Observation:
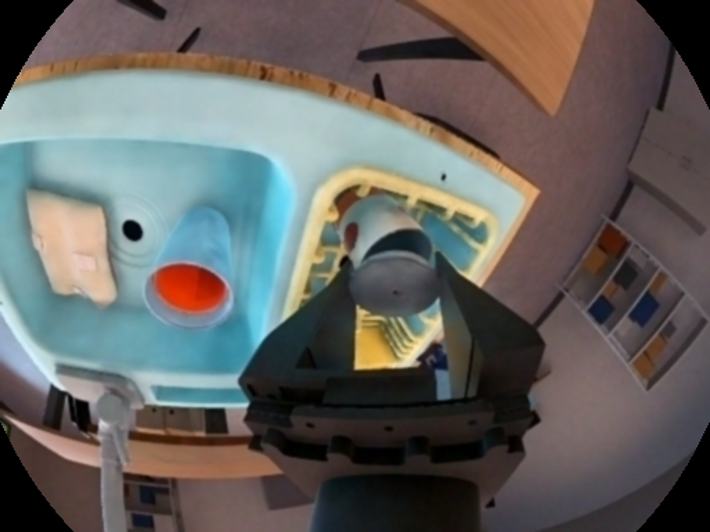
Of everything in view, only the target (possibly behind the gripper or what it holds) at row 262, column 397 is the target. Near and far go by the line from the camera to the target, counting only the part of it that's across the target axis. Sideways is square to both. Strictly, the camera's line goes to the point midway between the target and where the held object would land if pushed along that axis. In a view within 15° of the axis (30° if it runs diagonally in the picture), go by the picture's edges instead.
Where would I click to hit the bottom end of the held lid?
(395, 280)

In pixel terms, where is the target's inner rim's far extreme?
(410, 281)

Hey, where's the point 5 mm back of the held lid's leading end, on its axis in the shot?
(395, 288)

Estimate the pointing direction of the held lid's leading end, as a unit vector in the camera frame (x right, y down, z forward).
[0.09, -0.69, 0.72]

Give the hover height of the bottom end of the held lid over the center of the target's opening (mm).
11.7 mm

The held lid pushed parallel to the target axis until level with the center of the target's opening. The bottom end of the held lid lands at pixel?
(385, 266)

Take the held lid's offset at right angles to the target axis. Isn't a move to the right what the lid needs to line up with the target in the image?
Yes

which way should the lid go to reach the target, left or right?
right

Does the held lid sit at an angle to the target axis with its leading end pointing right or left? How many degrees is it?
right, 22.1°
